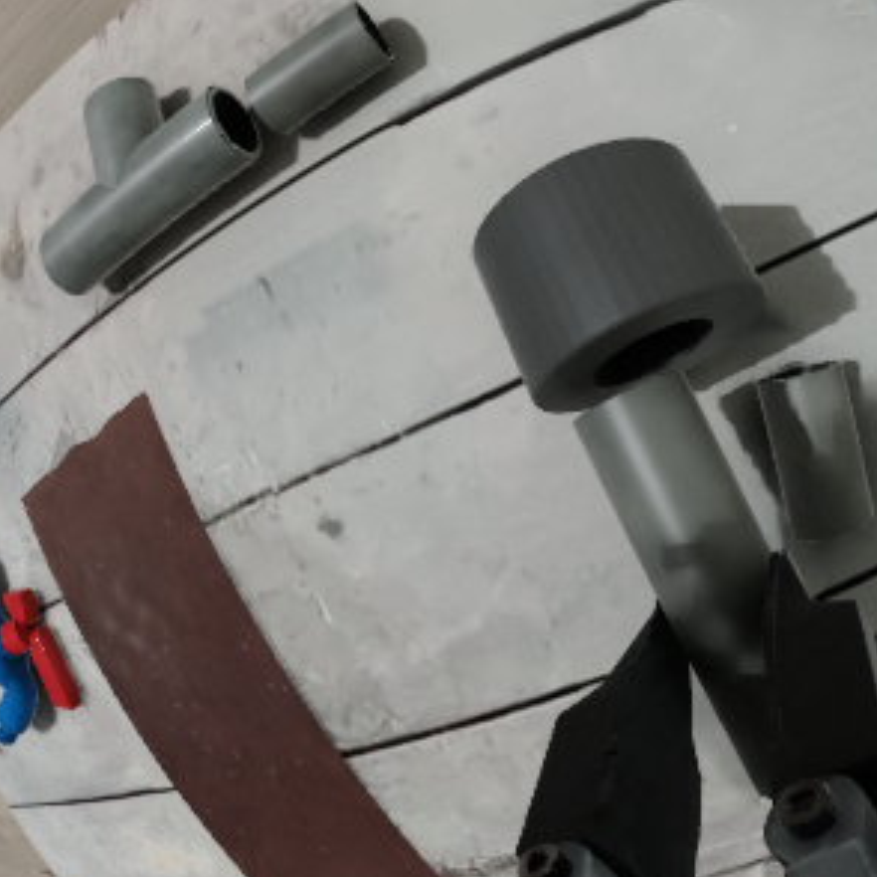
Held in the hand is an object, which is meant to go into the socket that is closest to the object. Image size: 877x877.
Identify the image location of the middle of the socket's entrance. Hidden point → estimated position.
[653, 354]
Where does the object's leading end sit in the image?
[627, 397]
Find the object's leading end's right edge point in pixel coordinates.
[682, 369]
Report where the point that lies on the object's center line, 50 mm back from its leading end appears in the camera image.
[750, 647]
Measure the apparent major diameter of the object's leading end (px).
122 px
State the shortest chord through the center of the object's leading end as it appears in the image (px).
14 px
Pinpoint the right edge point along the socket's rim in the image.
[713, 325]
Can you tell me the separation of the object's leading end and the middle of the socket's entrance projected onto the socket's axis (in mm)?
4.0 mm
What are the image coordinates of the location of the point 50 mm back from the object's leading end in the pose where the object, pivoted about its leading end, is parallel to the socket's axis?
[750, 656]
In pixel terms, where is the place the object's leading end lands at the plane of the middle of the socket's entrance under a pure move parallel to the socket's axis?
[617, 377]
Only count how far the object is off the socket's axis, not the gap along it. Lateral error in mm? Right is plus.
-7.3 mm
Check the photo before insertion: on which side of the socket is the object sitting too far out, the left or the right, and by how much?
The left, 7.3 mm
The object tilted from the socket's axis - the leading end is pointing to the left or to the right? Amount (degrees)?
left, 1°
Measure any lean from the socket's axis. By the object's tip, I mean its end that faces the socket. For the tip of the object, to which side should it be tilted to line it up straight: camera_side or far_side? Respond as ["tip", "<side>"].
["tip", "far_side"]
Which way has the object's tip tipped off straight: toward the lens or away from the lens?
Toward the lens, by 7°.
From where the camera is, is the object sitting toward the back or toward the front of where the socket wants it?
back
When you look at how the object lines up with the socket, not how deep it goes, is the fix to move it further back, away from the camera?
No
